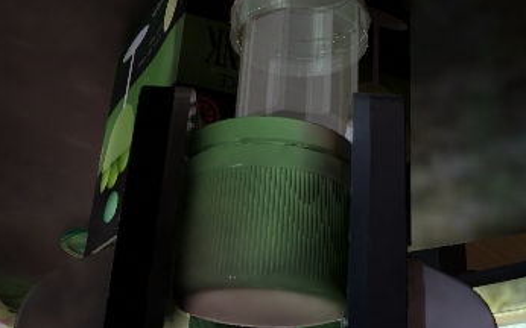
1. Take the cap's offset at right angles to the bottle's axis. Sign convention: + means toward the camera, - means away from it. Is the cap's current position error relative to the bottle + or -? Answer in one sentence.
The error is +.

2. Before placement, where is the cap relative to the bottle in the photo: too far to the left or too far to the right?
It's too far to the left.

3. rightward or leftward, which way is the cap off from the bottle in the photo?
leftward
